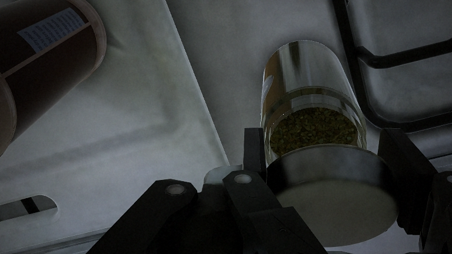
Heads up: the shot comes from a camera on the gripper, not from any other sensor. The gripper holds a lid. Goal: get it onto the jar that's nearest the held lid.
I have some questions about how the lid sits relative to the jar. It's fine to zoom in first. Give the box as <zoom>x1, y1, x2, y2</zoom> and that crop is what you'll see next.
<zoom>180, 4, 430, 254</zoom>
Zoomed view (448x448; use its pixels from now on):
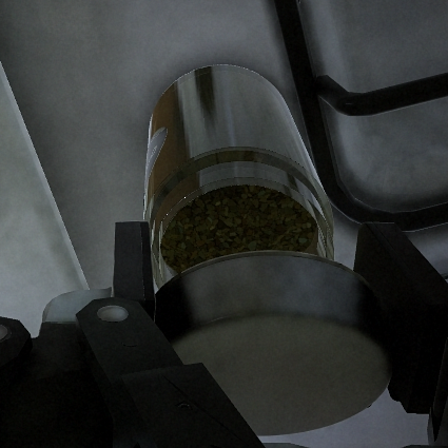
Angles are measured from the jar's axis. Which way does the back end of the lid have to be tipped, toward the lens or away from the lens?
Toward the lens
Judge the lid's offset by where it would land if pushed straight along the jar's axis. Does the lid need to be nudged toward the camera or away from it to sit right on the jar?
Toward it
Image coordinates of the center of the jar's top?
(241, 261)
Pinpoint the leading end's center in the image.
(259, 322)
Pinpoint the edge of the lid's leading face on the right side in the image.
(381, 310)
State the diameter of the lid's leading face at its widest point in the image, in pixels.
237 px
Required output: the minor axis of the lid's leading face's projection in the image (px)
131 px
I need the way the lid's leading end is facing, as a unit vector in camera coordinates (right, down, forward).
[0.05, -0.75, 0.66]
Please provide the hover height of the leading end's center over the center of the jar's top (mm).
23 mm
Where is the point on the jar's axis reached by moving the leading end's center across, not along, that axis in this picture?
(249, 316)
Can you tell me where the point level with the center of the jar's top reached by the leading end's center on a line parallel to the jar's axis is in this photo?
(249, 266)
